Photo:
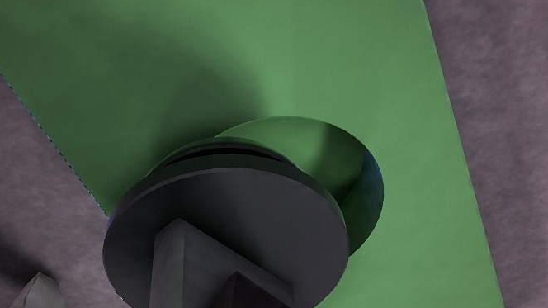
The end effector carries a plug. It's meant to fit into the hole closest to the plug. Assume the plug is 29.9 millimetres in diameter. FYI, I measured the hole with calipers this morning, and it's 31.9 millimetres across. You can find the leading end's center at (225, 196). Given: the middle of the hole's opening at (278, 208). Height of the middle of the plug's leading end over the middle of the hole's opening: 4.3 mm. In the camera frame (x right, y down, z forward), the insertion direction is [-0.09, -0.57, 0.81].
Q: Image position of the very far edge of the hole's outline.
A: (286, 283)
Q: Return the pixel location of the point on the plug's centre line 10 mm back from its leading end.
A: (227, 251)
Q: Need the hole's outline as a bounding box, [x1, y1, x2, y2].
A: [170, 116, 384, 284]
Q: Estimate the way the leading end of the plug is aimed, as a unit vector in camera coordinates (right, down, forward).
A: [-0.06, -0.64, 0.77]
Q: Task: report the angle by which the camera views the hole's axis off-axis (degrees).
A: 40.0 deg
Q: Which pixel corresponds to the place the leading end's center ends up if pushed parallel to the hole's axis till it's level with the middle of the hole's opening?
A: (223, 178)
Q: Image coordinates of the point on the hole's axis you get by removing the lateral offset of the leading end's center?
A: (281, 227)
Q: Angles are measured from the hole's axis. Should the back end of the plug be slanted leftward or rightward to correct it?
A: It should be slanted rightward.
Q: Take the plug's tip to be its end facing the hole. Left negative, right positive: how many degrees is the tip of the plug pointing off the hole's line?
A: 2.1°
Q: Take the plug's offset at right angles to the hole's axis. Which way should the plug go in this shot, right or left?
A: It should go right.
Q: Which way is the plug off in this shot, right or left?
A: It's off to the left.
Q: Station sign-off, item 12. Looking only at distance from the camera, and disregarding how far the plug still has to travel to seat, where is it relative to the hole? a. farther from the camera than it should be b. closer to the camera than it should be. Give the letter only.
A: b
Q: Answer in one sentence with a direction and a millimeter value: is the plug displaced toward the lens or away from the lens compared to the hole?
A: It is displaced 7 mm toward the lens.
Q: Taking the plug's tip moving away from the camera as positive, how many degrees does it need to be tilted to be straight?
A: 4.2°
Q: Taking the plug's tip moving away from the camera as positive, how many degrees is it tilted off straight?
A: -4.2°
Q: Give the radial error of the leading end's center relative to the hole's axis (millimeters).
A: 10 mm
